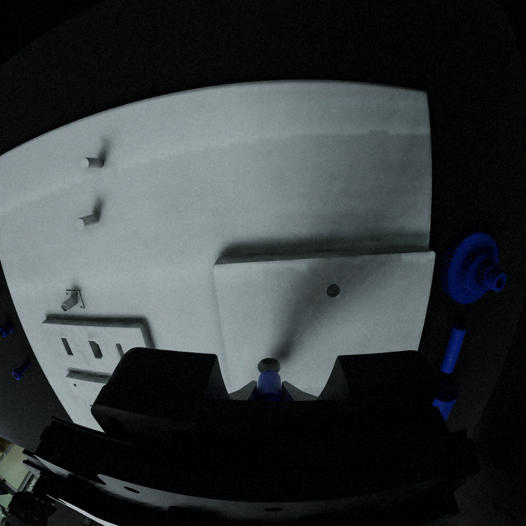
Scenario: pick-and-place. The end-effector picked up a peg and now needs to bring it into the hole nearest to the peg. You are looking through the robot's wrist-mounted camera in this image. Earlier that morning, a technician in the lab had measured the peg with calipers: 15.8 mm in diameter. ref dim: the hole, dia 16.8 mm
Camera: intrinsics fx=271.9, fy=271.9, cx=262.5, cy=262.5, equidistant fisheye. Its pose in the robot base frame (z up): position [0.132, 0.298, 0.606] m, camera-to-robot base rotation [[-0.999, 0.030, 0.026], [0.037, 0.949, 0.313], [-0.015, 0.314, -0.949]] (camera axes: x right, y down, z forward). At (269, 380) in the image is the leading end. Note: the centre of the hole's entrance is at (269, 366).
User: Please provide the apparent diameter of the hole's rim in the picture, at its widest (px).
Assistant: 23
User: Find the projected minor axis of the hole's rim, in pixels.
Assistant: 17
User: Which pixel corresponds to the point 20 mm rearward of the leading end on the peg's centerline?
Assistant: (269, 389)
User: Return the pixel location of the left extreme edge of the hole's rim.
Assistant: (257, 366)
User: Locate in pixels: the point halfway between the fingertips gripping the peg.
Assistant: (268, 386)
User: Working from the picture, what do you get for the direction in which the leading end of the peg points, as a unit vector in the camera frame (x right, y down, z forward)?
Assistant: [0.03, 0.14, 0.99]
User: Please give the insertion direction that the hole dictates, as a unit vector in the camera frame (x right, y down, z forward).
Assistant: [0.02, -0.31, 0.95]
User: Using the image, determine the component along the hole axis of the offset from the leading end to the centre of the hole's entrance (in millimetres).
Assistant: 12.3
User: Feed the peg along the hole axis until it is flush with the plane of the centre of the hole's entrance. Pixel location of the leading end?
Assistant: (269, 369)
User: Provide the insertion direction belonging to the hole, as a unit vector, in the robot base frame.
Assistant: [0.00, 0.00, -1.00]
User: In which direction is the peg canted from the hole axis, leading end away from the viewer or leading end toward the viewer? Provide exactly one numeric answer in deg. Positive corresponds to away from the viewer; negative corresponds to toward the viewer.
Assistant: +26
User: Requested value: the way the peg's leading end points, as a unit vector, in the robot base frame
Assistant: [0.00, 0.44, -0.90]
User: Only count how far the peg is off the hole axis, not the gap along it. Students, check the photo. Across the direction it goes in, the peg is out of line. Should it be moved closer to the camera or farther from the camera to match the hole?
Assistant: Closer
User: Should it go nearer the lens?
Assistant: Yes
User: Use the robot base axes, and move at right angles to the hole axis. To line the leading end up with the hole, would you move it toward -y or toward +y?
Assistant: -y
